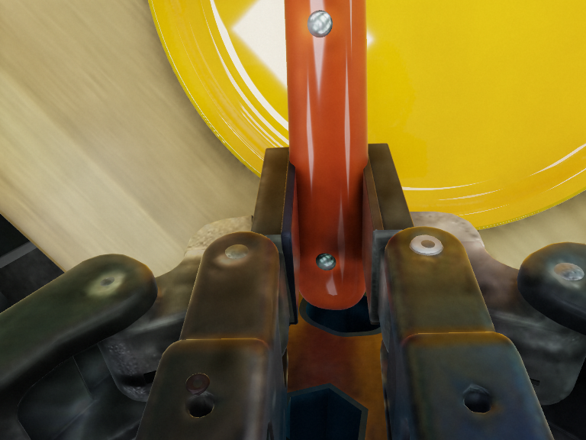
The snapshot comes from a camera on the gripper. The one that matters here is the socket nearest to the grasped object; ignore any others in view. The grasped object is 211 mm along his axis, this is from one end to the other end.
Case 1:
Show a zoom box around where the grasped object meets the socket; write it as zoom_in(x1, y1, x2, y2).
zoom_in(180, 110, 480, 410)
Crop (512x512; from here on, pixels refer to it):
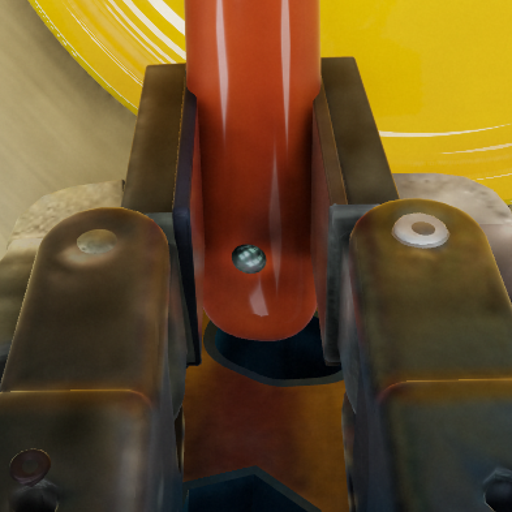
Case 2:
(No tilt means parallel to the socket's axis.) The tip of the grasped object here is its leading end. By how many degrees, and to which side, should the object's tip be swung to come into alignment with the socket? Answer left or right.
4 degrees, left
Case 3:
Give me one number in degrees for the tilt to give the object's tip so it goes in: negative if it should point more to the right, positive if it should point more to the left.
+4°
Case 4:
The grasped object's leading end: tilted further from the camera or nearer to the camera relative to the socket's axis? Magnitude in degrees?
0°
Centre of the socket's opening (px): (282, 341)
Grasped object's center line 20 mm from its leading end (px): (256, 213)
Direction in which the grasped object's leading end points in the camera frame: [0.06, 0.88, 0.47]
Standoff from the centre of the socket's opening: 2 mm
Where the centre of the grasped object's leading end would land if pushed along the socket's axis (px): (259, 340)
